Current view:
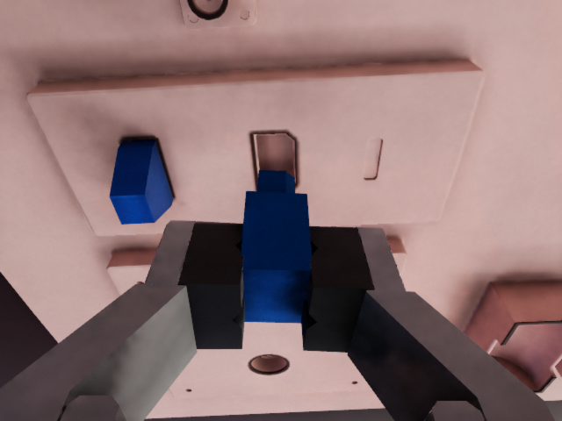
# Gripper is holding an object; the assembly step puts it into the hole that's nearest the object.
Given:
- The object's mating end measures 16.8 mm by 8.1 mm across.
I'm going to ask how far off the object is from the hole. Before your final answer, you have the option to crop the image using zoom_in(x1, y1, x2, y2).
zoom_in(80, 0, 400, 320)
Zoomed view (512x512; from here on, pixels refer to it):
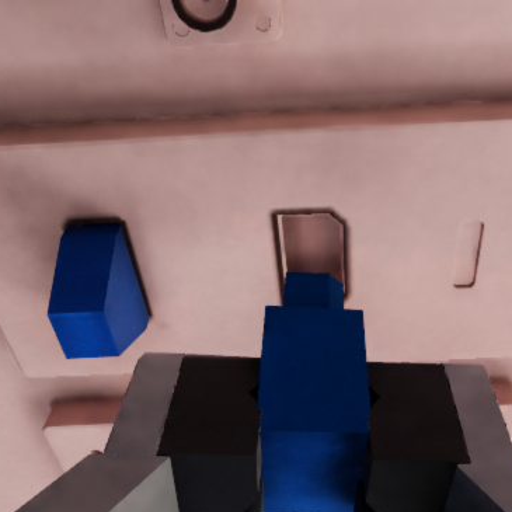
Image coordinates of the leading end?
(313, 314)
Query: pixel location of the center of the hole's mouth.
(313, 263)
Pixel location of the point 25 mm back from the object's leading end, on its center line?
(310, 474)
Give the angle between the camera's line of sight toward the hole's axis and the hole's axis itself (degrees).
33°
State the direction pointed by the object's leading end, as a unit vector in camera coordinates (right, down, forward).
[0.01, -0.77, 0.64]
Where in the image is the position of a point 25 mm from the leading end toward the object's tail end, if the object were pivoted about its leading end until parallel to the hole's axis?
(316, 452)
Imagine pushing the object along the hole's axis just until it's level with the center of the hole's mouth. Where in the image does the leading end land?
(310, 231)
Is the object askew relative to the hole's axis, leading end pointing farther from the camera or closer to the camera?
Closer
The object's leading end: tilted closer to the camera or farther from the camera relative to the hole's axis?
Closer
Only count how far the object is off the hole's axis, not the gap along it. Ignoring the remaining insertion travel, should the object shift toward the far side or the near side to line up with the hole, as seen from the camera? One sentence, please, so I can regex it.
It should shift toward the far side.
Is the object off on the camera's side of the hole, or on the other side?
the camera's side
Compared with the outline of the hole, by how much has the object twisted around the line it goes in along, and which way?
Clockwise, 5°.
